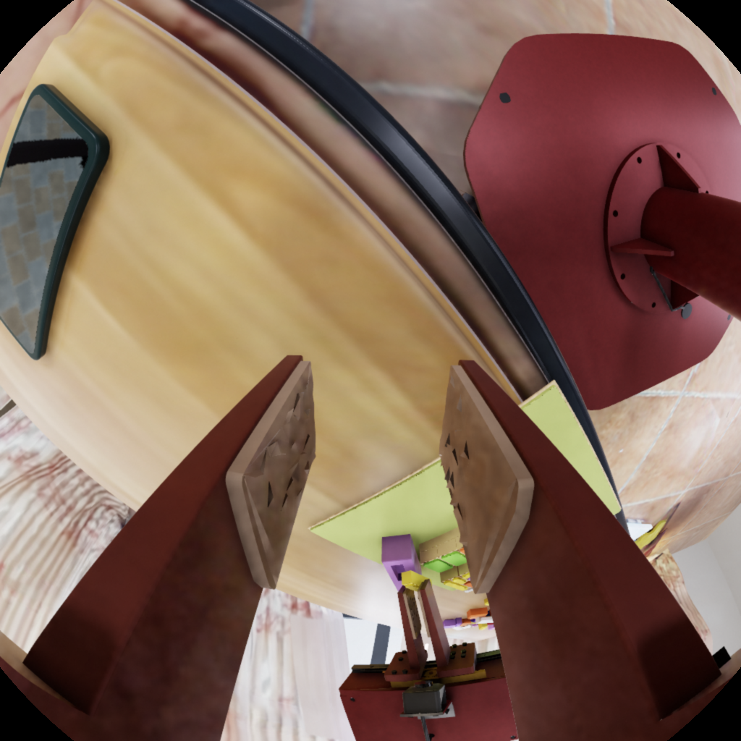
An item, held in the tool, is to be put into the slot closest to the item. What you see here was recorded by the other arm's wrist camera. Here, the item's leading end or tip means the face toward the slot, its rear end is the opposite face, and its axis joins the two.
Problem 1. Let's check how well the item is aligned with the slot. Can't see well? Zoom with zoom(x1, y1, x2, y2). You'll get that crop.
zoom(360, 520, 460, 620)
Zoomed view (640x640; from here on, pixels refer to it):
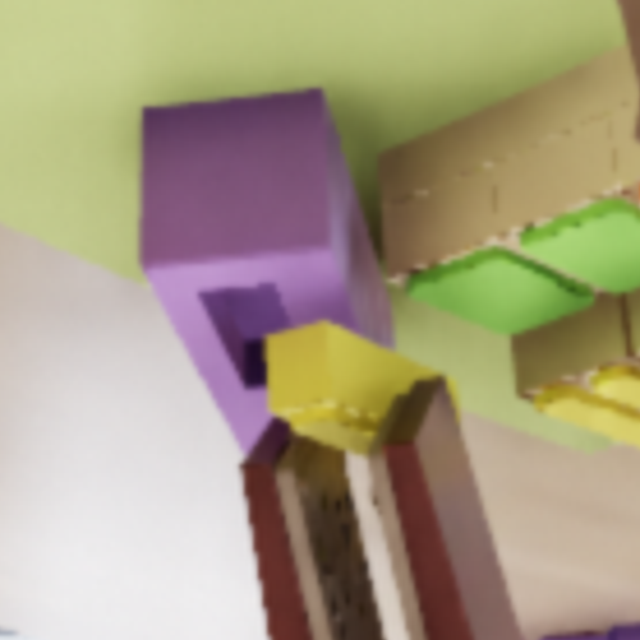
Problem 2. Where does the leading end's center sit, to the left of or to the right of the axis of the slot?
Right
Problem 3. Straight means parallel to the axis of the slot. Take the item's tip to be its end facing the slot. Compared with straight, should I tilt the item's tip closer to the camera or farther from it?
Farther from the camera.
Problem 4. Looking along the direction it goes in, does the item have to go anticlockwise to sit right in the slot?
No
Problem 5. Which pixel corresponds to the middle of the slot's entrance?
(259, 339)
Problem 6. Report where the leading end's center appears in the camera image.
(364, 360)
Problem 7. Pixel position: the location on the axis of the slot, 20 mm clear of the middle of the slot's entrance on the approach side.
(262, 492)
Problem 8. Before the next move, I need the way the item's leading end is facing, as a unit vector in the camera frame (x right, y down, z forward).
[0.00, -0.58, 0.82]
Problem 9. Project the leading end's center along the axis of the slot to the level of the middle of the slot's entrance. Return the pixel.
(363, 333)
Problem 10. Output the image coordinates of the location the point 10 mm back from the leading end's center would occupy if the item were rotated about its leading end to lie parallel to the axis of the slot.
(368, 436)
